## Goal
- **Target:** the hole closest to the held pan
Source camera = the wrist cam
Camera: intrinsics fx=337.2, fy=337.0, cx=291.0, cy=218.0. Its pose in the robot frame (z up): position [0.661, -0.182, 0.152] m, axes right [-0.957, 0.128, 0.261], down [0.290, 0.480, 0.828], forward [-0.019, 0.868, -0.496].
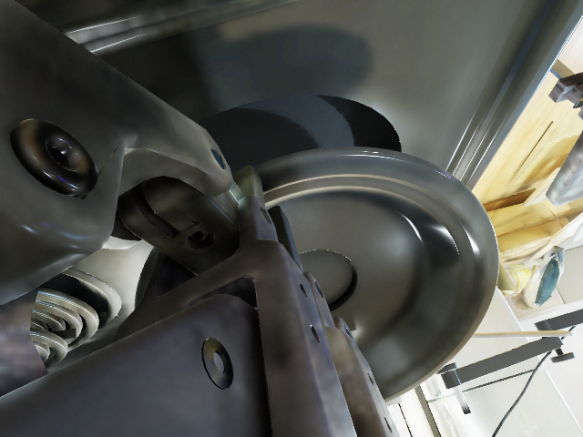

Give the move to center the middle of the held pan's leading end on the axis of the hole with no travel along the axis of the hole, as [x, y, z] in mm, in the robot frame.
[8.6, -10.9, 0.0]

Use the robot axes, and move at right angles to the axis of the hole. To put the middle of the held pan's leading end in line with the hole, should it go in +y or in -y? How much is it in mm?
-y, 10.9 mm

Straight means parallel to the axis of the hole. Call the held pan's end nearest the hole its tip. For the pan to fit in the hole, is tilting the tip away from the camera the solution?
No

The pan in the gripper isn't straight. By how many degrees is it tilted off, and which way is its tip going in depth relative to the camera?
27°, tip away from the camera

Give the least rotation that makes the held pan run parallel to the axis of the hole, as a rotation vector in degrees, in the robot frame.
[-27, -1, 0]

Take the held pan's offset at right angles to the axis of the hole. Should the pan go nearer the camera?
Yes

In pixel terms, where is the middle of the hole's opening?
(275, 203)

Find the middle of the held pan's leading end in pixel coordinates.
(313, 279)

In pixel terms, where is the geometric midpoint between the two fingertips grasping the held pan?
(245, 204)

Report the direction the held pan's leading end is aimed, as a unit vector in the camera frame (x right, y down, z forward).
[-0.16, -0.52, 0.84]

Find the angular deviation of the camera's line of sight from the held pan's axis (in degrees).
44°

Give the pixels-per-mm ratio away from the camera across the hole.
0.9

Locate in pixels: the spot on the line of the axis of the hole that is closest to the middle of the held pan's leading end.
(297, 277)

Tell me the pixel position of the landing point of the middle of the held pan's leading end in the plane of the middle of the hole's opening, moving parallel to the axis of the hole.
(290, 208)
